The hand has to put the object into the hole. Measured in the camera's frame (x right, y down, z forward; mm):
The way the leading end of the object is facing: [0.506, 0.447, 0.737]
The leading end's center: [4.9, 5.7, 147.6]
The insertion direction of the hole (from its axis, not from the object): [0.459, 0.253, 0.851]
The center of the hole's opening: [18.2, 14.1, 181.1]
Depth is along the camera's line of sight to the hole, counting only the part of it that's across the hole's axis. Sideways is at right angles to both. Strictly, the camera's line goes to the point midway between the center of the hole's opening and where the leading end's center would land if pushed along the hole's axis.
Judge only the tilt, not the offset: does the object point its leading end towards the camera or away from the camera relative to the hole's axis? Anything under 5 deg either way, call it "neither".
Towards

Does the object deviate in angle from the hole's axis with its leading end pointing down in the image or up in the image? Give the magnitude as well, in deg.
9 deg down

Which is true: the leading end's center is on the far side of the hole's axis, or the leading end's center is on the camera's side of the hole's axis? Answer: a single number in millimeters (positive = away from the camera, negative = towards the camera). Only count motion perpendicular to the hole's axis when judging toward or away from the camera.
-4.2
